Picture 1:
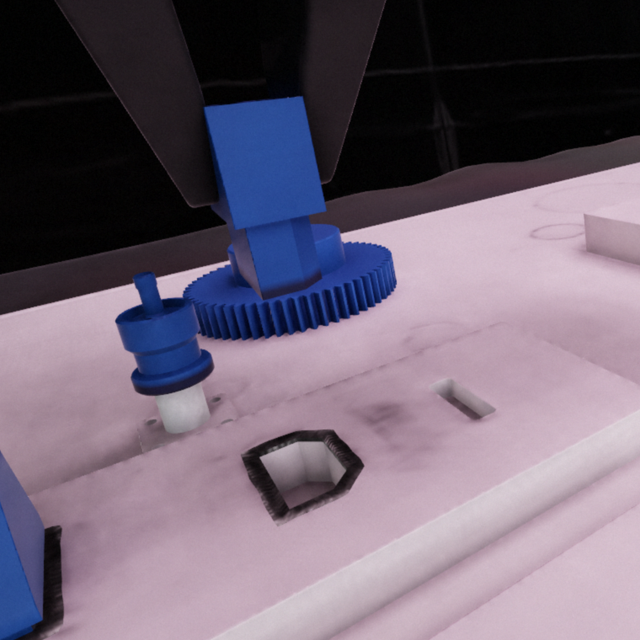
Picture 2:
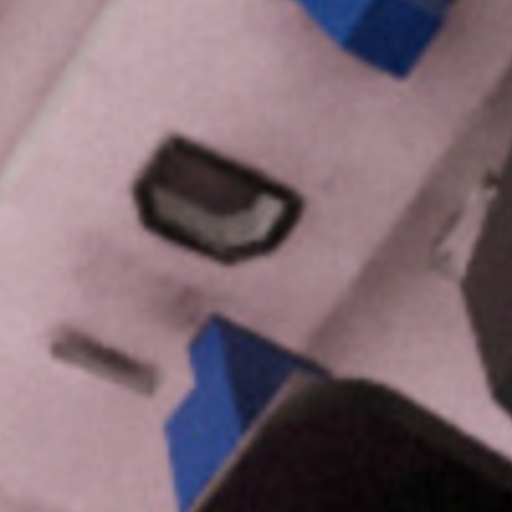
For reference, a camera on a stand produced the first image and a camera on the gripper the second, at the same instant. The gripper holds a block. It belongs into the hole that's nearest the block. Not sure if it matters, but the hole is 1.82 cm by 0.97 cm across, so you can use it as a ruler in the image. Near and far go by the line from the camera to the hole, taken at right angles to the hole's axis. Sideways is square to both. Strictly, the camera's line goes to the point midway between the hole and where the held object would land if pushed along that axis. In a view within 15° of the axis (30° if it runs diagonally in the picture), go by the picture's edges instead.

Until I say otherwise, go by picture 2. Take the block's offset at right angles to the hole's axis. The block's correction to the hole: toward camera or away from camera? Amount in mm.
Toward camera, 6 mm.
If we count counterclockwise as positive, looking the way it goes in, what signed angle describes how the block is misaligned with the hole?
-4°
